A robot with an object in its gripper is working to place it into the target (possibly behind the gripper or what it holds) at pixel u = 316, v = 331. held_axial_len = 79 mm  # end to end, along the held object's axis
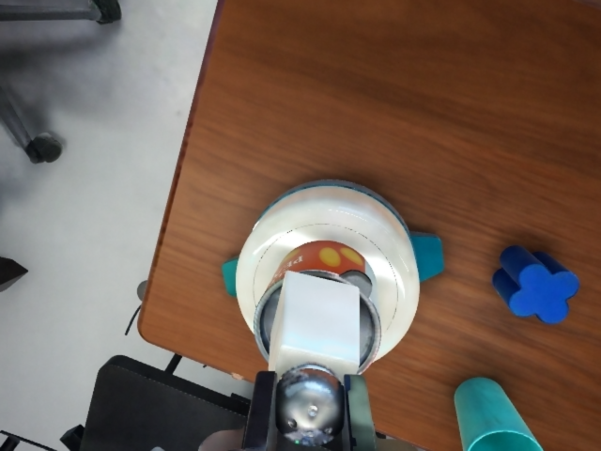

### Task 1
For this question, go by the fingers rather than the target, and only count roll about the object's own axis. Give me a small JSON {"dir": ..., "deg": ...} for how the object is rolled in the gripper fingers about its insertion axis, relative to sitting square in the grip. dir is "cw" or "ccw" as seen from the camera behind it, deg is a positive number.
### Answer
{"dir": "cw", "deg": 12.0}

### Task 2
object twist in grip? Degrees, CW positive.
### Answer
+12.0°

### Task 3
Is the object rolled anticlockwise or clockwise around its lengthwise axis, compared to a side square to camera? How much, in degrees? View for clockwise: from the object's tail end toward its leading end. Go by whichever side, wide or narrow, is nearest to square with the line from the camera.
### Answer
11.2 deg clockwise

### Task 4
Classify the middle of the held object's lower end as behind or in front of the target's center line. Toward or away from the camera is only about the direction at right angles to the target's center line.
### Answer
In front

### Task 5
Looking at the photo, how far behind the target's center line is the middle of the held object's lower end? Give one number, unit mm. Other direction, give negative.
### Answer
-14.5

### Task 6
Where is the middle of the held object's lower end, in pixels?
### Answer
(314, 310)

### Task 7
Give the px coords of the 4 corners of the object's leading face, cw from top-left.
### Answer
(286, 268), (359, 286), (340, 350), (270, 333)

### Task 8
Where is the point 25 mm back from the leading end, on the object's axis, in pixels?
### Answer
(313, 337)

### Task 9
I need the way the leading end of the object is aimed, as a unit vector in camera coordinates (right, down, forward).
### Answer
[0.05, -0.27, 0.96]

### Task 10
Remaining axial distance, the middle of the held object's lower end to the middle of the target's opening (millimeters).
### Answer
7.1 mm

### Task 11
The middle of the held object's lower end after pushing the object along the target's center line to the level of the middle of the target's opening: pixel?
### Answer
(315, 304)
